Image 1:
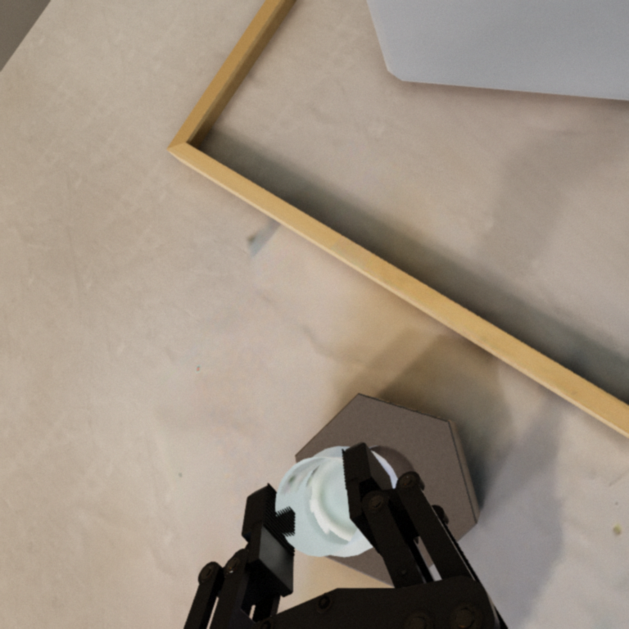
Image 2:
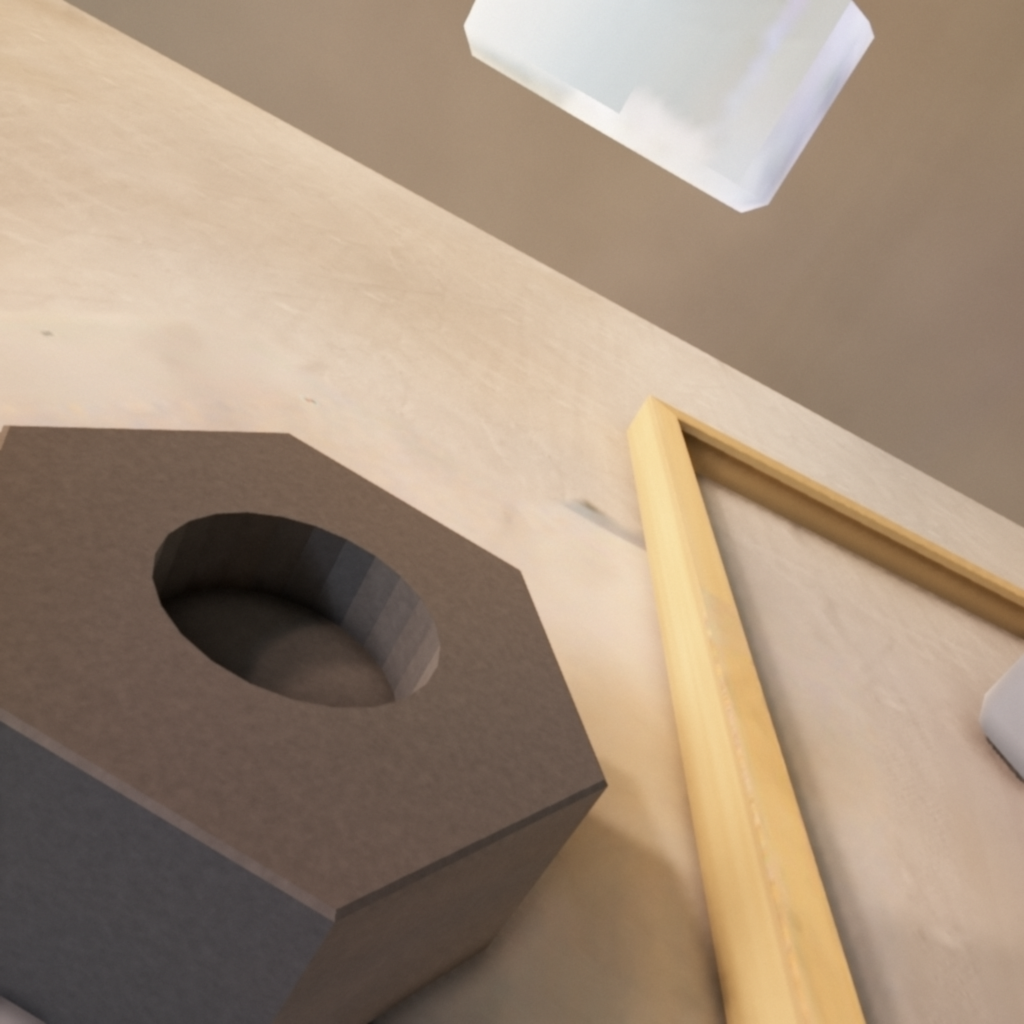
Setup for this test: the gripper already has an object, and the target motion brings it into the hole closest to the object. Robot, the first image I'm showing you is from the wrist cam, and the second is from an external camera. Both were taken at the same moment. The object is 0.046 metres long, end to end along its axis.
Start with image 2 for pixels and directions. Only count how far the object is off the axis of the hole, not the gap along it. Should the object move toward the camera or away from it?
away
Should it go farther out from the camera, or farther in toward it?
Farther out from the camera, 3 mm.
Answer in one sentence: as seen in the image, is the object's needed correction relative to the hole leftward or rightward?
Its needed correction is leftward.
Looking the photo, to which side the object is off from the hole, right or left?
Right
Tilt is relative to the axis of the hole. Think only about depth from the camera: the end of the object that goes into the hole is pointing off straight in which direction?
Toward the camera
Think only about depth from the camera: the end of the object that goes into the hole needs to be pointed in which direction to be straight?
Away from the camera
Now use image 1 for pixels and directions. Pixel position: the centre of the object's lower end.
[356, 496]
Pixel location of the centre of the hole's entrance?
[379, 487]
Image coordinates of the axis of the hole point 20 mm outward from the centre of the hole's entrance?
[370, 491]
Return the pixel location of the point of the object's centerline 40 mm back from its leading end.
[322, 506]
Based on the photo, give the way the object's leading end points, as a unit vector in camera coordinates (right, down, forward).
[0.35, 0.23, 0.91]
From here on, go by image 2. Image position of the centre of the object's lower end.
[609, 135]
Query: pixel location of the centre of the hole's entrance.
[305, 601]
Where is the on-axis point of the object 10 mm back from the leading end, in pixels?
[657, 45]
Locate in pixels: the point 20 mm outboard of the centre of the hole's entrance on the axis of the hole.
[359, 491]
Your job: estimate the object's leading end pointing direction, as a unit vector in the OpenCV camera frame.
[-0.47, 0.80, 0.37]
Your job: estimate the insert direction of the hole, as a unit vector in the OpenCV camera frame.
[-0.46, 0.79, 0.41]
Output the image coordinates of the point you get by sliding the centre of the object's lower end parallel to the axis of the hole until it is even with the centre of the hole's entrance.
[346, 635]
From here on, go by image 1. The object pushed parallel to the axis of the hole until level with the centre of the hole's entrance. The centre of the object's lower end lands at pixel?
[392, 480]
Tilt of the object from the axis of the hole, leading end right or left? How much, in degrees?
right, 1 degree
